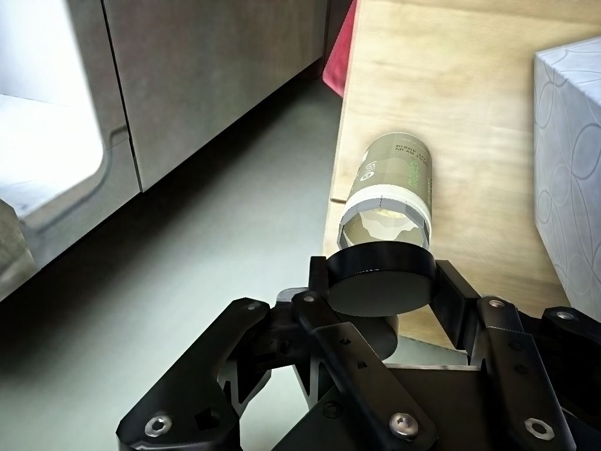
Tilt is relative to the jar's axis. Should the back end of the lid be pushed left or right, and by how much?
Left, 15°
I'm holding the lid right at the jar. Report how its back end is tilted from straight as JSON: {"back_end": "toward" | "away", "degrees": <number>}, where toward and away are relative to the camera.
{"back_end": "away", "degrees": 21}
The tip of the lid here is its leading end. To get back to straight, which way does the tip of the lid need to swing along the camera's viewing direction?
Away from the camera
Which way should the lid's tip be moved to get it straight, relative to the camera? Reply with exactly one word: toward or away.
away
